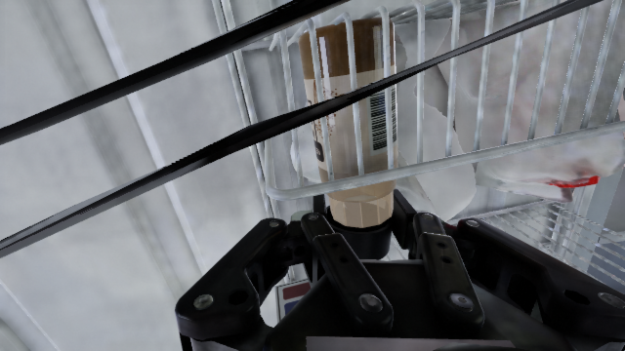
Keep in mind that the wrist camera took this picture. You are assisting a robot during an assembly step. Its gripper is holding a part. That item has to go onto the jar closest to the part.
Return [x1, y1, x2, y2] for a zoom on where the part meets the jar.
[290, 140, 430, 280]
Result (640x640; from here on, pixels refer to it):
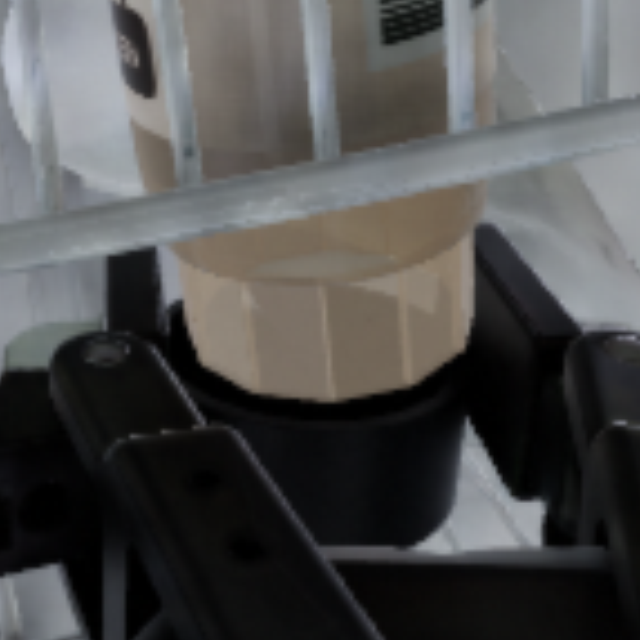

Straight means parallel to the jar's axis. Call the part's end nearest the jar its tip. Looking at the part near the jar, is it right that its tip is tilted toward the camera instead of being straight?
No

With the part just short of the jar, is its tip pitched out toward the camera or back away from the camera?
Back away from the camera

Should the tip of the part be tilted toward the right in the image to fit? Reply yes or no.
no

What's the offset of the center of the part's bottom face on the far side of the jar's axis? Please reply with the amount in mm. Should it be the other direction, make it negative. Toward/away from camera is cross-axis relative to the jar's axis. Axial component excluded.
0.3
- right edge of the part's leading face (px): [469, 353]
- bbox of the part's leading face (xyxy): [144, 277, 471, 431]
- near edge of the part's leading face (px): [312, 430]
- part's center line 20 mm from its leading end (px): [297, 469]
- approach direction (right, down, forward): [-0.15, -0.90, -0.41]
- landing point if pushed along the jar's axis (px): [302, 318]
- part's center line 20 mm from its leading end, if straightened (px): [315, 460]
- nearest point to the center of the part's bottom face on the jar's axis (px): [329, 343]
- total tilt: 10°
